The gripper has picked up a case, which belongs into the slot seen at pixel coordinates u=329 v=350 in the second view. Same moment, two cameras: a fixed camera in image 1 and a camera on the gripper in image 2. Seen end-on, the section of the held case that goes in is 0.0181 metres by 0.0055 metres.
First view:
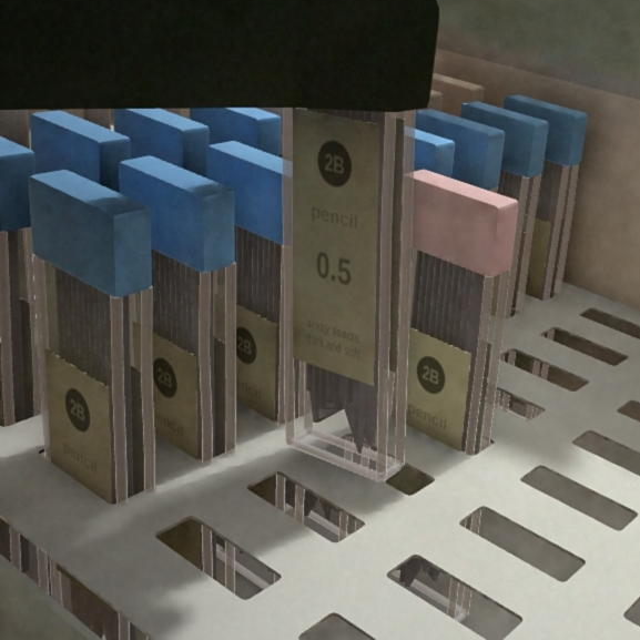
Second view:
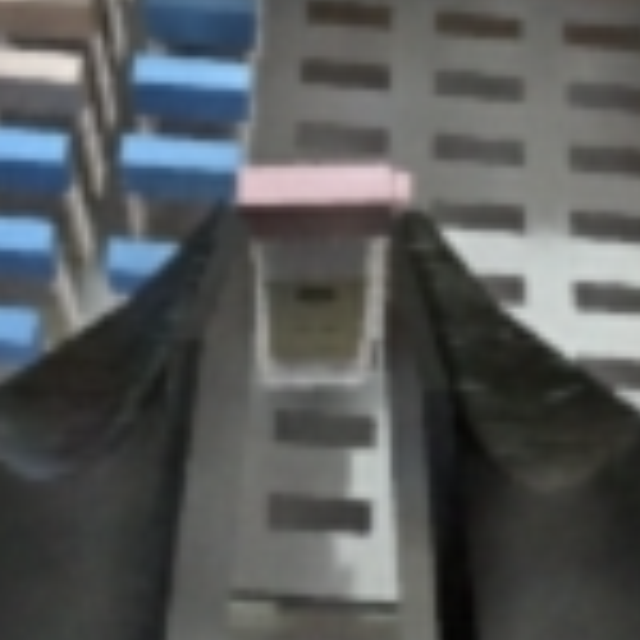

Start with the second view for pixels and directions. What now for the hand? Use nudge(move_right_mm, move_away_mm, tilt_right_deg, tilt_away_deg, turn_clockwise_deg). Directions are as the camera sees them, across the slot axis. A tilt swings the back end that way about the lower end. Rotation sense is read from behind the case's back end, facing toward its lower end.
nudge(1.7, 5.0, 4, 1, 5)

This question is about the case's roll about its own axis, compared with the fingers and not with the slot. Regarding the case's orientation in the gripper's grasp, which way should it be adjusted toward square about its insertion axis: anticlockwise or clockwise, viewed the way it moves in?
Clockwise
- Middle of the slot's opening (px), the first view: [378, 463]
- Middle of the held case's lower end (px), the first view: [343, 456]
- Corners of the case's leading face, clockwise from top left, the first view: [282, 445], [309, 430], [406, 467], [382, 485]
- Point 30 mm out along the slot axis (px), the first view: [393, 275]
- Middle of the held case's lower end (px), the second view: [314, 371]
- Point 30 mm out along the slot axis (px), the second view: [344, 289]
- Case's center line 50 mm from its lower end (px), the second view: [315, 260]
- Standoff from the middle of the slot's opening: 0.22 cm
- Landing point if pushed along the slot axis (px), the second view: [313, 375]
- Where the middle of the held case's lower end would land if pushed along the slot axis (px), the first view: [343, 469]

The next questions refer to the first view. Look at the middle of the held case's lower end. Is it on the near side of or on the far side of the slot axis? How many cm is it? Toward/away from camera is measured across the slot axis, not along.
Near side, 0.17 cm

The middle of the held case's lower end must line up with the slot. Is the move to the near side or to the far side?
Far side

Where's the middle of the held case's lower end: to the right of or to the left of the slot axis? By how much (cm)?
Left, 0.50 cm

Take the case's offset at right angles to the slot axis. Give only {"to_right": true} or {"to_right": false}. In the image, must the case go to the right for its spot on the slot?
{"to_right": true}
